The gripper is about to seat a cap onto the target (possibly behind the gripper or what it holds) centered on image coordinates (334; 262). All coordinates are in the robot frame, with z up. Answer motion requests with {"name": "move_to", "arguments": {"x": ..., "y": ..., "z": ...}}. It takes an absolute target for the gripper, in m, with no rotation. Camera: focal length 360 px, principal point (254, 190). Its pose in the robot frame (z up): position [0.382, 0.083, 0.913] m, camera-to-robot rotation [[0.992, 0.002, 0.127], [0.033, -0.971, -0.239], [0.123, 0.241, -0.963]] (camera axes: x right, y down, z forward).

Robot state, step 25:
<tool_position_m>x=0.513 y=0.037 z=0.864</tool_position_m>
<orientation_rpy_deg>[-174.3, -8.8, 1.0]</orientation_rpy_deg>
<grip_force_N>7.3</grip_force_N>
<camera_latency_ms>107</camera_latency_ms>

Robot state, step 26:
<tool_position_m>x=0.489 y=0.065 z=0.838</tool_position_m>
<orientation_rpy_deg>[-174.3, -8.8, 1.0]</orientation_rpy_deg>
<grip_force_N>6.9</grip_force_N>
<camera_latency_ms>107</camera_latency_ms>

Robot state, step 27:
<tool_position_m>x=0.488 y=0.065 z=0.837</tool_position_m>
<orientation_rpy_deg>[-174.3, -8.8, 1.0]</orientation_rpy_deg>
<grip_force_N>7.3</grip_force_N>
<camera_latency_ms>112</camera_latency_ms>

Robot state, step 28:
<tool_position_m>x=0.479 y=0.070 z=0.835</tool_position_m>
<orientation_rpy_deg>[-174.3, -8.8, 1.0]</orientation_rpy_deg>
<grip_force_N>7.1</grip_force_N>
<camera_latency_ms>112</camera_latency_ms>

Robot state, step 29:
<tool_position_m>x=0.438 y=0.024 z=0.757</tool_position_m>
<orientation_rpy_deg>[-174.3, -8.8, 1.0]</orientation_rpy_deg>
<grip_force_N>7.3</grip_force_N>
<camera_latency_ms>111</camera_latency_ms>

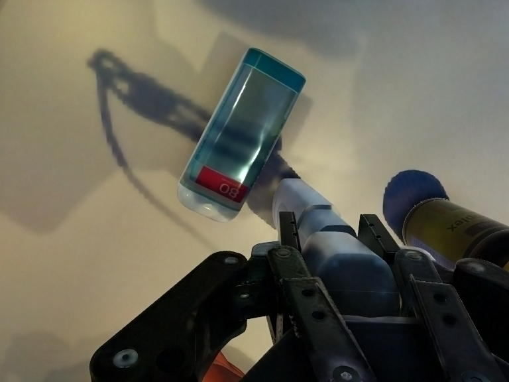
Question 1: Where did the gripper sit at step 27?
x=0.488 y=0.065 z=0.837

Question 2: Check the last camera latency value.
111 ms

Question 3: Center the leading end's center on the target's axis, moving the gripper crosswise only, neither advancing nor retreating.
{"name": "move_to", "arguments": {"x": 0.448, "y": 0.023, "z": 0.757}}

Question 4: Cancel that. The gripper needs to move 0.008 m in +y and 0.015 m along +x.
{"name": "move_to", "arguments": {"x": 0.453, "y": 0.032, "z": 0.757}}
